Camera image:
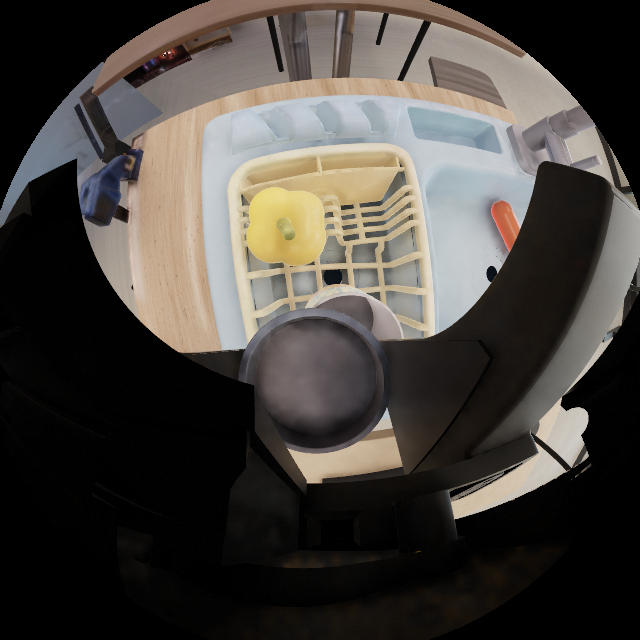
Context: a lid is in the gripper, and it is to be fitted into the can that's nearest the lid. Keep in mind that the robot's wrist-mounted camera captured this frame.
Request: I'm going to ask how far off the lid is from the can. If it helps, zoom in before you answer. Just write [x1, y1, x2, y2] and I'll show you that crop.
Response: [200, 190, 480, 470]
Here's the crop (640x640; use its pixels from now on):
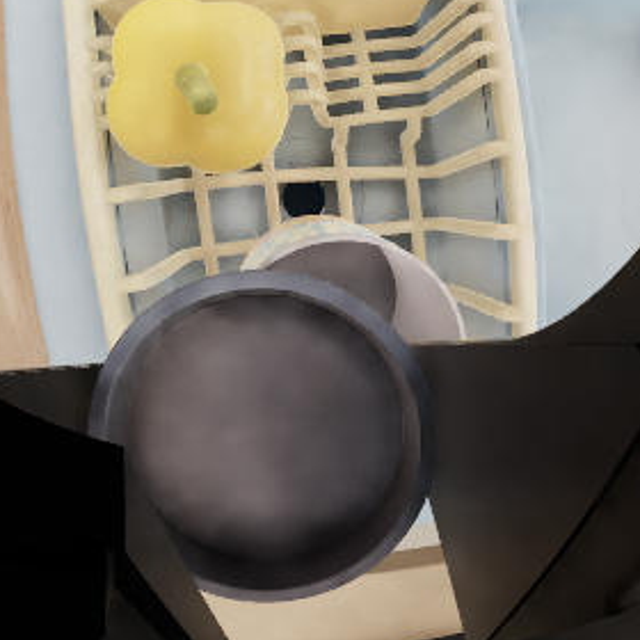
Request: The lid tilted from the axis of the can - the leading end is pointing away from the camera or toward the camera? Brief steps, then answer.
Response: Leading end at [263, 435]
10 mm back along its center line: [259, 450]
If it were straight, that would be at [262, 459]
The difference has a component of 8.8 px toward the camera
At about 4.68 px/mm, that's 8.8 / 4.68 = 1.9 mm
Its rear end leans asin(1.9 / 10) = 11° that way, so its leading end points away from the camera
Answer: away
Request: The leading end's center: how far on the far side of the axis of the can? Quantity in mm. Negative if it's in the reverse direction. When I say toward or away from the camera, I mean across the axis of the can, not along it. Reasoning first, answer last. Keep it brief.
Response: Leading end at [263, 435], can at [342, 365]
Gap along the axis ≈ 21.4 mm
Pushed straight in, it lands at [265, 395]
Its miss has a component of 18.4 px away from the camera
Scale that way ≈ 3.89 px/mm
Offset = 18.4 / 3.89 = 4.7 mm
Answer: 4.7
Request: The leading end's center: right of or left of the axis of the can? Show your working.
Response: Leading end at [263, 435], can at [342, 365]
Gap along the axis ≈ 21.4 mm
Pushed straight in, it lands at [265, 395]
Its miss has a component of 81.4 px left
Scale that way ≈ 4.19 px/mm
Offset = 81.4 / 4.19 = 19.4 mm
Answer: left
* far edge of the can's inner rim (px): [354, 473]
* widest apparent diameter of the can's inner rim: 247 px
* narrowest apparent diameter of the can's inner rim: 231 px
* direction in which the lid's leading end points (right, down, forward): [0.04, -0.02, 1.00]
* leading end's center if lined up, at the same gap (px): [355, 400]
